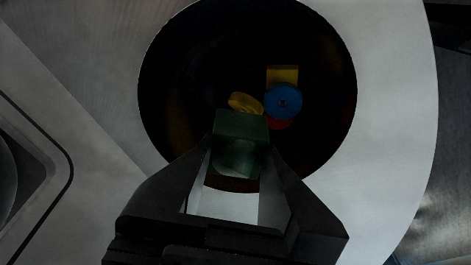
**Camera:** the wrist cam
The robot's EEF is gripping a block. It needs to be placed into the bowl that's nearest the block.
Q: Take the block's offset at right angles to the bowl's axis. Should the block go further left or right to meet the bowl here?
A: right
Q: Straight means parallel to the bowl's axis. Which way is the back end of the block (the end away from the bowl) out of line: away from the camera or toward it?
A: Away from the camera
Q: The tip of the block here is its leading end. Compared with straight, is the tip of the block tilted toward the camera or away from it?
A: The tip is tilted 8° toward the camera.
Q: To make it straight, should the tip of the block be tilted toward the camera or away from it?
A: The tip should be tilted 8° away from the camera.
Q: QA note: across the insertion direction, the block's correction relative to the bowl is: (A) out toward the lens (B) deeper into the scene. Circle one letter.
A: A
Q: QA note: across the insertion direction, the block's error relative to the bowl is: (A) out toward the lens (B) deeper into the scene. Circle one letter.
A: B
